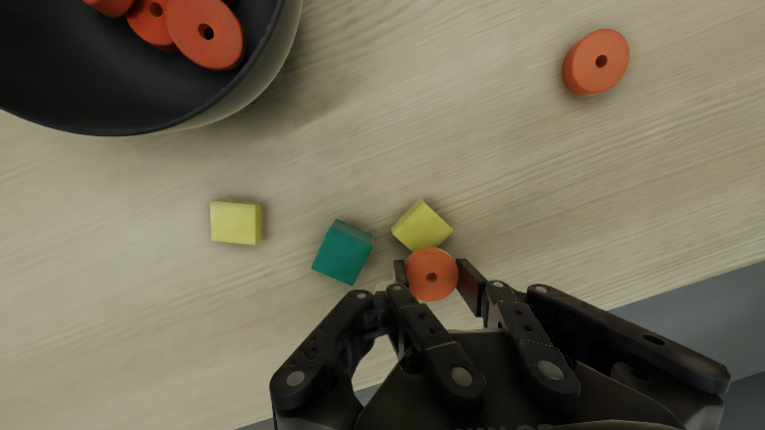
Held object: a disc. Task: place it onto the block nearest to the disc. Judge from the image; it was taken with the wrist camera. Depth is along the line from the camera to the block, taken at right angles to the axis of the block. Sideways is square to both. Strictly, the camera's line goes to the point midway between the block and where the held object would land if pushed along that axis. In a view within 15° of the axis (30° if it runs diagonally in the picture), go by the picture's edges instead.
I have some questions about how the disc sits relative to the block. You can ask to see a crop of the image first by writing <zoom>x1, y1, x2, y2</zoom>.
<zoom>330, 160, 510, 340</zoom>
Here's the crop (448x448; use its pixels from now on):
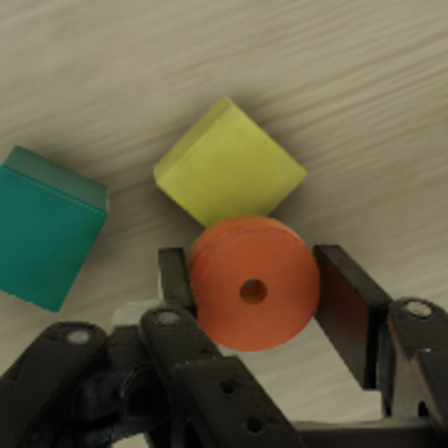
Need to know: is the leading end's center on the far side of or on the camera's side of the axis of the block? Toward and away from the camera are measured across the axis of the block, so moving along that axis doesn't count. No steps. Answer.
far side
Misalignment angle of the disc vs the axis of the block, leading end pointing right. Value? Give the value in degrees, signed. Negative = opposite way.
-1
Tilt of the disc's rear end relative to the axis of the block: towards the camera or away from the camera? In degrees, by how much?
1° towards
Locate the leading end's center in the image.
(246, 274)
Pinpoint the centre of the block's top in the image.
(232, 179)
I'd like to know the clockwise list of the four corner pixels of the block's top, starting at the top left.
(233, 102), (310, 175), (232, 252), (154, 184)
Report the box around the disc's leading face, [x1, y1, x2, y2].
[181, 213, 310, 334]
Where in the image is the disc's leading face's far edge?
(274, 326)
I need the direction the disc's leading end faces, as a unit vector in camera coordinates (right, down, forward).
[-0.02, -0.19, 0.98]
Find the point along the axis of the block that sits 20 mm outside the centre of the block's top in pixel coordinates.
(247, 203)
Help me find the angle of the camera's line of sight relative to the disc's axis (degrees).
27
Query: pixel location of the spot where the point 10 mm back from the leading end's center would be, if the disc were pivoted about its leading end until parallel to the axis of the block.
(254, 291)
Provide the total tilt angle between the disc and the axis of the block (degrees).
1
